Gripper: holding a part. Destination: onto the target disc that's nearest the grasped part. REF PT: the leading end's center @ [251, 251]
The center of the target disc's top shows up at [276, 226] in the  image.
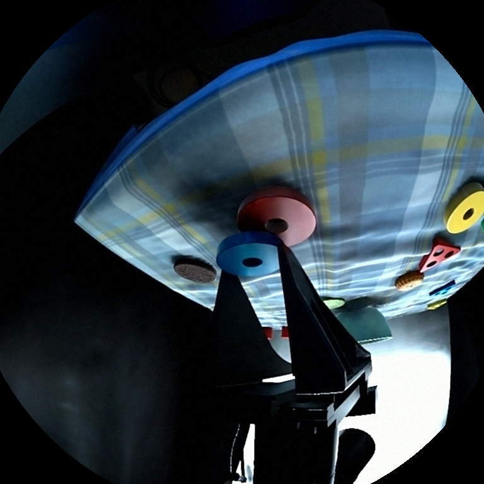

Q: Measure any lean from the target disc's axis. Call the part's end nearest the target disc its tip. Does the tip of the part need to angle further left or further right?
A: Further right

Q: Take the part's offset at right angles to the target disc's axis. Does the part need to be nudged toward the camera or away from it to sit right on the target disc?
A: Toward it

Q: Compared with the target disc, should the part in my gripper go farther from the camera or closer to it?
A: It should go closer to the camera.

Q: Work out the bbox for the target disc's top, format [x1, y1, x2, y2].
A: [236, 196, 316, 248]

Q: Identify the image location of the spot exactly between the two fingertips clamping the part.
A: [255, 259]

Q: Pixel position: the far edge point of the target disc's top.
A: [273, 248]

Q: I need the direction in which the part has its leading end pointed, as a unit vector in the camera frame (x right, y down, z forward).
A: [-0.02, -0.83, 0.55]

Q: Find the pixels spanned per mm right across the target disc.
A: 1.8

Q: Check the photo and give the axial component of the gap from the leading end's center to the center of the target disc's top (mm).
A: 4.0 mm

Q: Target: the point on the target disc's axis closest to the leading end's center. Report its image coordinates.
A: [276, 231]

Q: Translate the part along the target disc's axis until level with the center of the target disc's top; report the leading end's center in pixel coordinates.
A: [251, 246]

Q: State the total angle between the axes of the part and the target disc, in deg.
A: 7.8°
